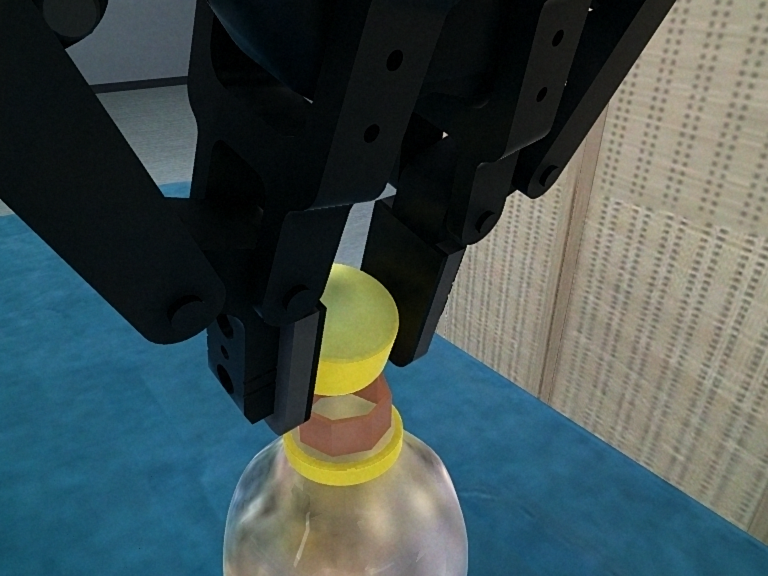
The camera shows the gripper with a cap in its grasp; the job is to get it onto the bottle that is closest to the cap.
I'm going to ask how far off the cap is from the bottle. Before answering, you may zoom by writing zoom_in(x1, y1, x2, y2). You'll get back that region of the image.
zoom_in(210, 270, 420, 480)
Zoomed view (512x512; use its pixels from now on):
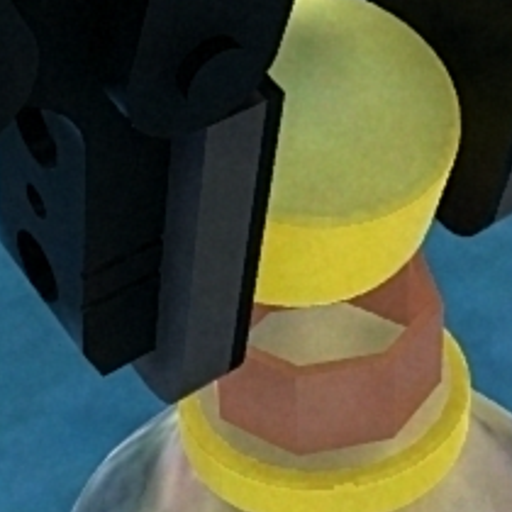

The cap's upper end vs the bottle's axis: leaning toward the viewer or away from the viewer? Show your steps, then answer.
If it were straight, the cap would be seen about 55° from end-on
It's seen about 38° from end-on
Its upper end leans 55 - 38 = 17° toward the viewer, so its bottom points away from the viewer
Answer: toward

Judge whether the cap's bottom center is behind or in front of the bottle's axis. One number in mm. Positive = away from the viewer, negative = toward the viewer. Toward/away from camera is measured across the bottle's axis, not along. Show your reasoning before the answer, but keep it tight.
Bottom at x=283, y=182, bottle at x=322, y=292
Gap along the axis ≈ 10.8 mm
Pushed straight on, it lands at x=287, y=271
Its miss has a component of 23.0 px away from the viewer
Scale that way ≈ 6.37 px/mm
Offset = 23.0 / 6.37 = 3.6 mm
Answer: 3.6

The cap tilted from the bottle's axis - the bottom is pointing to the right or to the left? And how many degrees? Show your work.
Bottom at x=283, y=182
10 mm back along its center line: x=299, y=116
If it were straight, that would be at x=280, y=94
The difference has a component of 18.8 px to the right
At about 10.84 px/mm, that's 18.8 / 10.84 = 1.7 mm
Its upper end leans asin(1.7 / 10) = 10° that way, so its bottom points to the left
Answer: left, 10 deg

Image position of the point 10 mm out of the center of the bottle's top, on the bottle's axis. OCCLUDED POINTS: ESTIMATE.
x=320, y=209

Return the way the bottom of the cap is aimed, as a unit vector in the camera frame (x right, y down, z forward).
[-0.22, 0.68, 0.70]
